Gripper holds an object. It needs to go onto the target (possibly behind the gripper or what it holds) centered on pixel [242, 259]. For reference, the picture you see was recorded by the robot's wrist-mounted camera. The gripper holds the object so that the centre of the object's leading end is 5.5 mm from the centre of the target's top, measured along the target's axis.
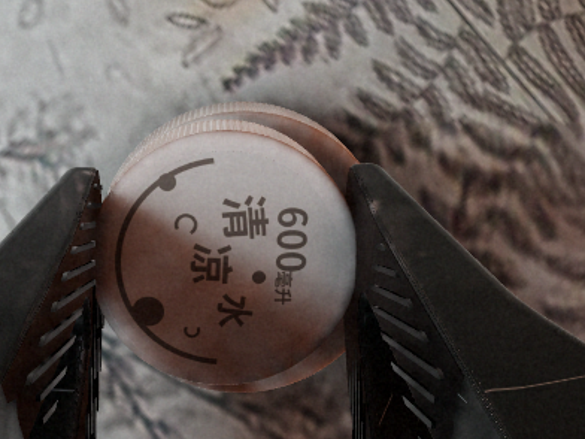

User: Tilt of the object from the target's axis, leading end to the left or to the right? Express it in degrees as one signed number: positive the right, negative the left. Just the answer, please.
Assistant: -1
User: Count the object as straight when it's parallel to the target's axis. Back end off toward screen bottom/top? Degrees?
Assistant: Toward screen top, 2°
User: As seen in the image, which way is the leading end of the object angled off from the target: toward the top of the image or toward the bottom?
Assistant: bottom
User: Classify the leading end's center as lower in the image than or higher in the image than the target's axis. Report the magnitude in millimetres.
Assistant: Higher, 4.1 mm
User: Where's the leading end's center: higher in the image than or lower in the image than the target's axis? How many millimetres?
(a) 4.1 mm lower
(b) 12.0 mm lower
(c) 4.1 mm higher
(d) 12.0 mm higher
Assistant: c
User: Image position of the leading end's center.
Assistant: (222, 237)
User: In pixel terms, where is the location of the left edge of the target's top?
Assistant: (90, 257)
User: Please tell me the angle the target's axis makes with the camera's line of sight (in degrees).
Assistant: 13 deg
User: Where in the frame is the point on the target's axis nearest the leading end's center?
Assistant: (244, 269)
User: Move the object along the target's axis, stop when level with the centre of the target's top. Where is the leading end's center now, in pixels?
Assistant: (222, 229)
